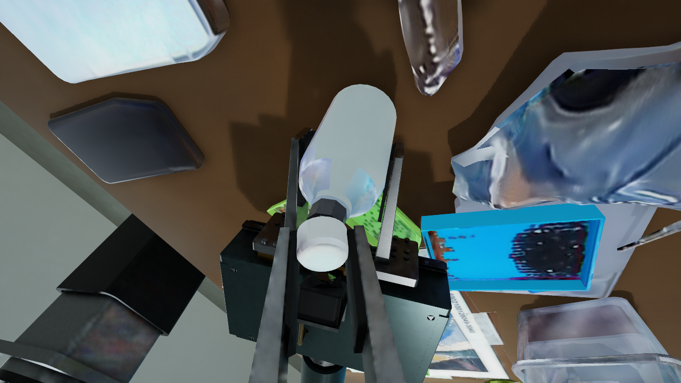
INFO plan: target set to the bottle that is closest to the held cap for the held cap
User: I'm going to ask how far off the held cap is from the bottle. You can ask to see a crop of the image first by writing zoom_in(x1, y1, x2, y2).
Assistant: zoom_in(270, 210, 370, 310)
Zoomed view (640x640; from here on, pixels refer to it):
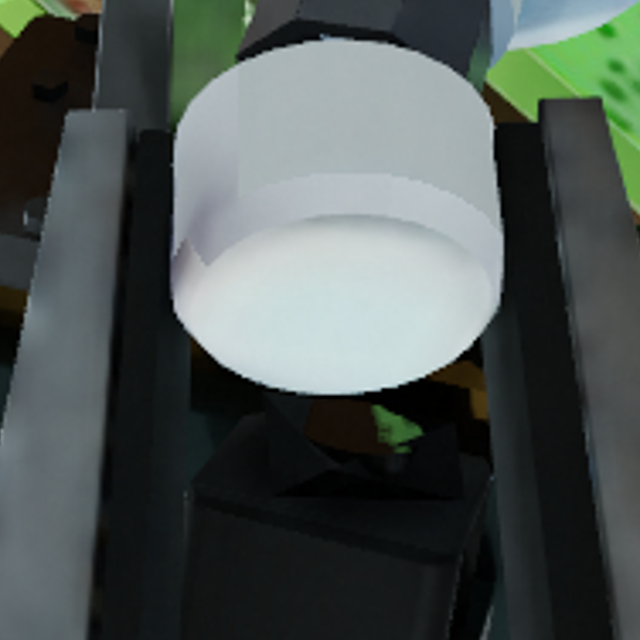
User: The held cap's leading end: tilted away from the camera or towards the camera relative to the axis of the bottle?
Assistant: away
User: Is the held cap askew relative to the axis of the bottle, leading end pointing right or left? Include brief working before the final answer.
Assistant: Leading end at [336, 150]
10 mm back along its center line: [340, 270]
If it were straight, that would be at [294, 269]
The difference has a component of 44.2 px right
At about 15.5 px/mm, that's 44.2 / 15.5 = 2.9 mm
Its tail end leans asin(2.9 / 10) = 17° that way, so its leading end points left
Answer: left
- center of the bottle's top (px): [350, 103]
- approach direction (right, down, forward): [0.23, -0.66, 0.71]
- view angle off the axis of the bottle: 52°
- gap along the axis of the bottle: 3.4 mm
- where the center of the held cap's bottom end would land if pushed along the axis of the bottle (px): [349, 113]
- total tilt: 18°
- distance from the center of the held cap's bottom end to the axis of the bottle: 1.2 mm
